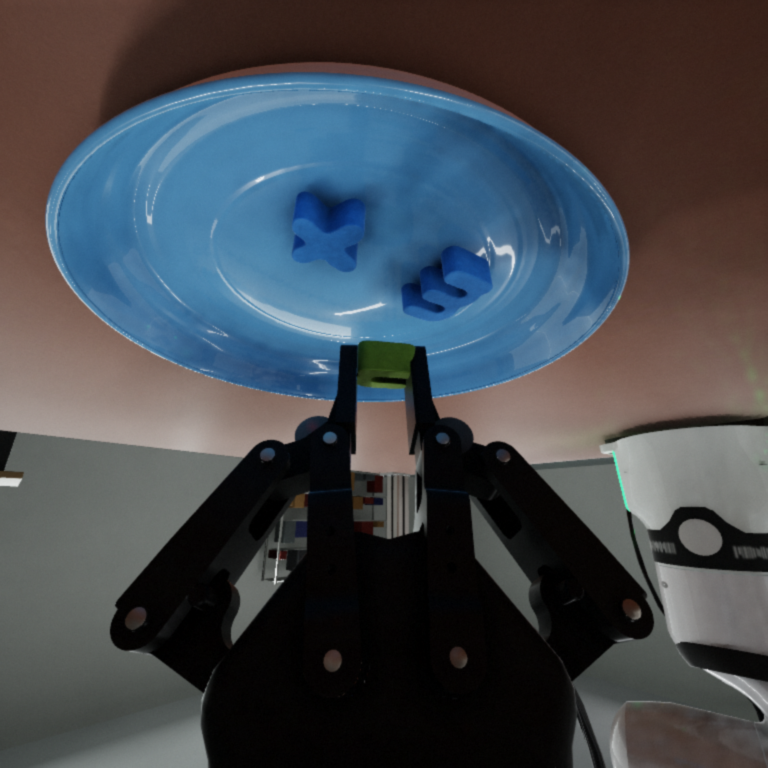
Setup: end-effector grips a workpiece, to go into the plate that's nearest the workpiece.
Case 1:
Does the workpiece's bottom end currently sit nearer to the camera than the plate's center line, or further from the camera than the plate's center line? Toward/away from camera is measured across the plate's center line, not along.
nearer
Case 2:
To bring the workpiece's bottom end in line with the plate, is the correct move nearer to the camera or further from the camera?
further
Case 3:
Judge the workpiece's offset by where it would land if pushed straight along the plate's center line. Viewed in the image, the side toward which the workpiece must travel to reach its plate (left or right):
Left
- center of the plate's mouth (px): [352, 335]
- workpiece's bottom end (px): [383, 352]
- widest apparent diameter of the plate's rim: 565 px
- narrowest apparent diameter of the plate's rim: 303 px
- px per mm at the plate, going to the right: 2.4
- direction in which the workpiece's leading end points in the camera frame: [0.01, -0.95, 0.31]
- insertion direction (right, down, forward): [0.01, -0.94, 0.33]
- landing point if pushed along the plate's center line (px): [383, 333]
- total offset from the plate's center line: 13 mm
